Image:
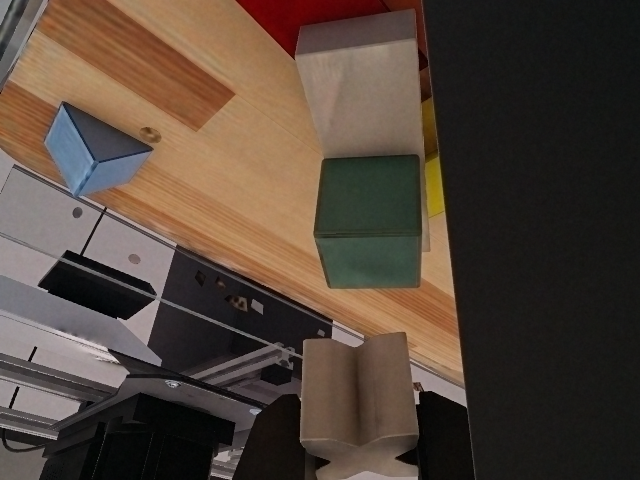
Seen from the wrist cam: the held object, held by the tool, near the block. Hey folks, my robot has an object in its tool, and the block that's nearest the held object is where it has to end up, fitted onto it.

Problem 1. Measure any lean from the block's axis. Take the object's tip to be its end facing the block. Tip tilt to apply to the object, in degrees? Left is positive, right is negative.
-5°
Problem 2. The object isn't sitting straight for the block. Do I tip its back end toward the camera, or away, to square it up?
Away
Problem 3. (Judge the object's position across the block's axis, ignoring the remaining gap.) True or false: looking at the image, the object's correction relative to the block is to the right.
True
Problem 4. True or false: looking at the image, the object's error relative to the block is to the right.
False
